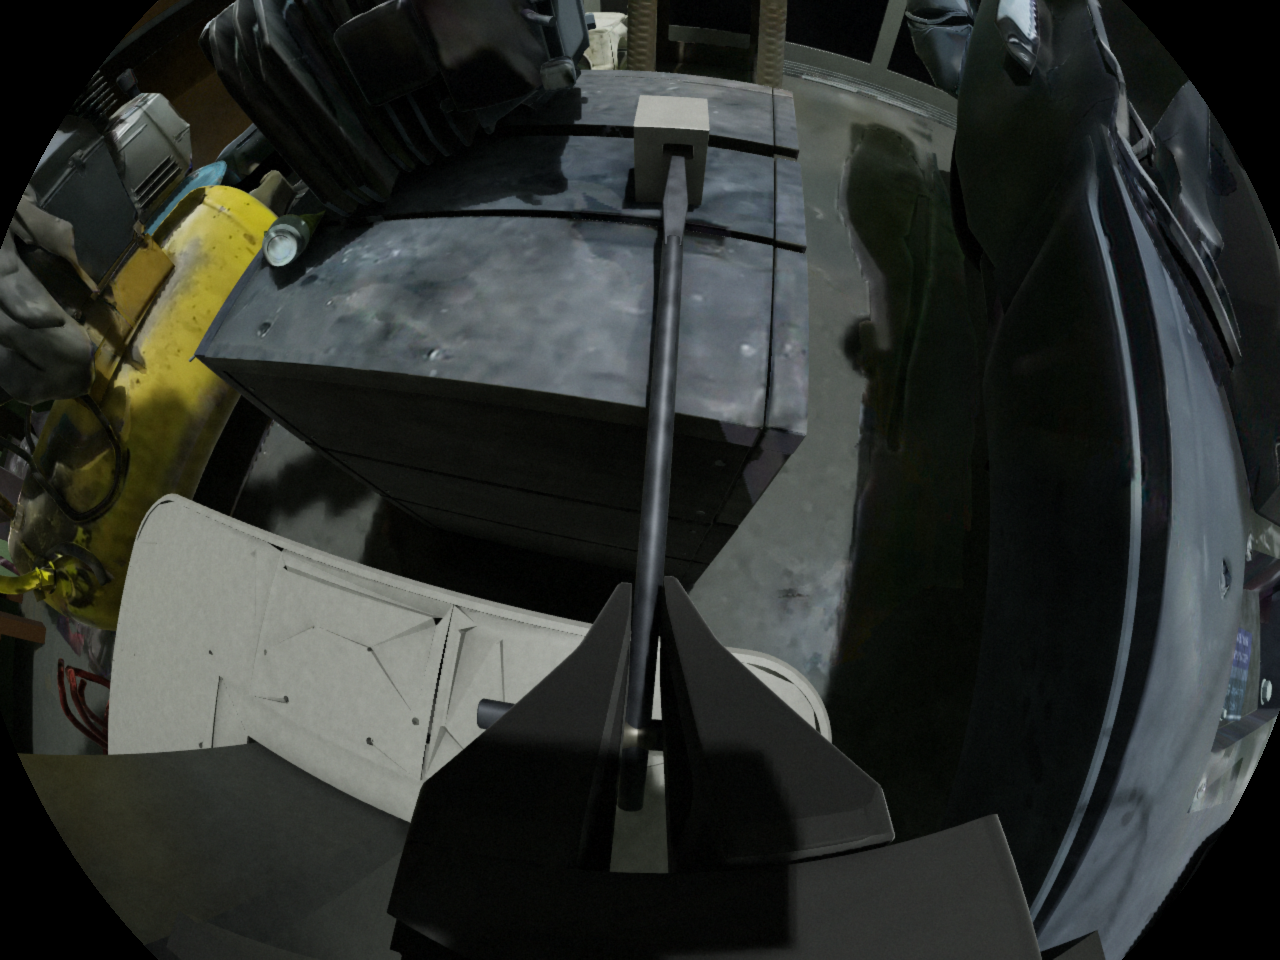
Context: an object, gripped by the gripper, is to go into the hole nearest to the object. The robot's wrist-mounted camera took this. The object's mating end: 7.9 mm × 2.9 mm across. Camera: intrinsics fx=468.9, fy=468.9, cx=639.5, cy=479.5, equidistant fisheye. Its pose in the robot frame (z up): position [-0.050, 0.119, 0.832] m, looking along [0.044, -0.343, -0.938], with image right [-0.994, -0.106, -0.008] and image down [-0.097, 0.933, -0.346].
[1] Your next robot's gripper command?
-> Tilt the object's rear end 7.1° toward the viewer, pivoting on its leading end. Shift the object 2.2 mm toward the viewer. Then guide it straight in.
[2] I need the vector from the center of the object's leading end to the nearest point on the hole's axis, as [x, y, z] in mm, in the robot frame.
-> [0.1, 0.0, 2.2]
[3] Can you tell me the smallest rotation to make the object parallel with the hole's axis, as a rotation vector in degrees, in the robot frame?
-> [7, 0, 0]
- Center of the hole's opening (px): (677, 151)
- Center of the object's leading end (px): (677, 156)
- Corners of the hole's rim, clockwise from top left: (662, 143), (694, 145), (693, 160), (661, 158)
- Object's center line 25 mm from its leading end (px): (675, 196)
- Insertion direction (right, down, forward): [0.08, -0.94, 0.34]
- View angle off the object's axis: 37.2°
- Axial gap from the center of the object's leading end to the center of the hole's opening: 0.5 mm
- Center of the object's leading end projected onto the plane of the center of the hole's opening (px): (678, 156)
